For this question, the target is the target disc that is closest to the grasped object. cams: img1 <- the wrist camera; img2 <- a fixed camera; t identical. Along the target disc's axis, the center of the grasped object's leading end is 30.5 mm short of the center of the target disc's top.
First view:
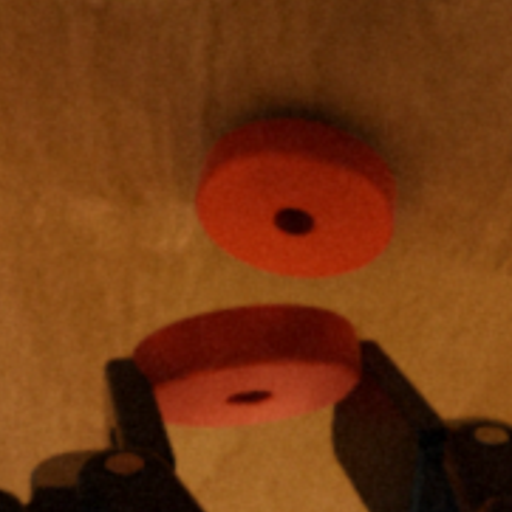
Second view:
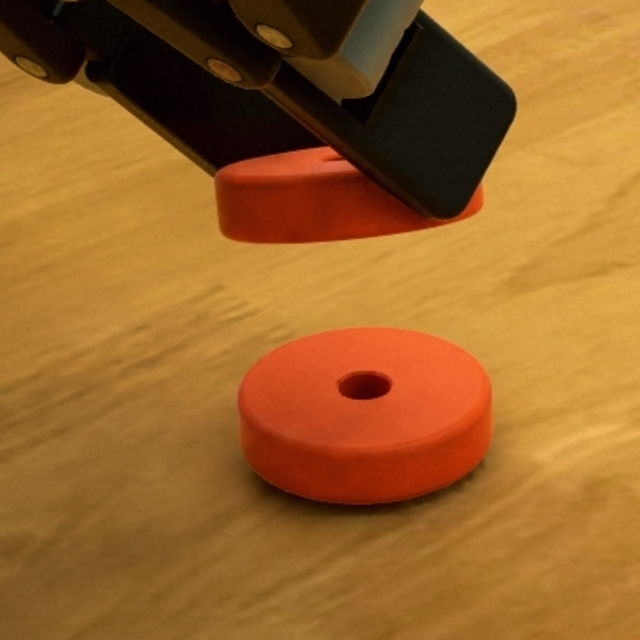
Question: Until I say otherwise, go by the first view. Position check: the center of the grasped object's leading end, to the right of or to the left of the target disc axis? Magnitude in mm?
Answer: Left, 4.8 mm

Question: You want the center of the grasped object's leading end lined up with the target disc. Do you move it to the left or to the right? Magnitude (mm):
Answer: Right, 4.8 mm

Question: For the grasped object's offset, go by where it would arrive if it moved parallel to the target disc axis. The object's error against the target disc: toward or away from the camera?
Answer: Toward

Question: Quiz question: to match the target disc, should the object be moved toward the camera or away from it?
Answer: Away from it

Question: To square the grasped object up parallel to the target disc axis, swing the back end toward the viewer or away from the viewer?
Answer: Toward

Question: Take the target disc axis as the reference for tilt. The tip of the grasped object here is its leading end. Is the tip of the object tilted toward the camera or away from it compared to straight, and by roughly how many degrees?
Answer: Toward the camera, 11°

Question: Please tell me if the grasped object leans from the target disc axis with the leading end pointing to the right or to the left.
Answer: Left

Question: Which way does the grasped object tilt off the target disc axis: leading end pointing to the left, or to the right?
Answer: Left

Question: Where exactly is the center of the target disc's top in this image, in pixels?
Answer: [293, 222]

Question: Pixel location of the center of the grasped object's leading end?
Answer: [242, 343]

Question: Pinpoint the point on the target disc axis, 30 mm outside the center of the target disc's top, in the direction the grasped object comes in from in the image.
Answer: [268, 361]

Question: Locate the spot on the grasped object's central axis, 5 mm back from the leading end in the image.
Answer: [246, 371]

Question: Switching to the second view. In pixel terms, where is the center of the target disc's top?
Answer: [364, 385]

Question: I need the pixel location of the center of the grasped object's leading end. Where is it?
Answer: [352, 224]

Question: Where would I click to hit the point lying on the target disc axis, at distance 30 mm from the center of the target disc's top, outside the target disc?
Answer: [356, 204]

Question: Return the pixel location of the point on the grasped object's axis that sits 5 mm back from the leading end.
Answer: [349, 189]

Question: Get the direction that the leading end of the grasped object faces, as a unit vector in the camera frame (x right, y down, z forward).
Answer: [0.10, 0.98, 0.15]

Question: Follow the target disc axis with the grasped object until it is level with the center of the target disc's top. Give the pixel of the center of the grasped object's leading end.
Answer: [360, 409]

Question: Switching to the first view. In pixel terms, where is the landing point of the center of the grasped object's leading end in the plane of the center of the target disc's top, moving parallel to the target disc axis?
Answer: [270, 200]

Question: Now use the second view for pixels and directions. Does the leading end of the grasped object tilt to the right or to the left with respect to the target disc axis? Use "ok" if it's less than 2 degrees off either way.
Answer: Right

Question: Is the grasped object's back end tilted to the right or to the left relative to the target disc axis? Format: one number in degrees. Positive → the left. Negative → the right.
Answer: +4
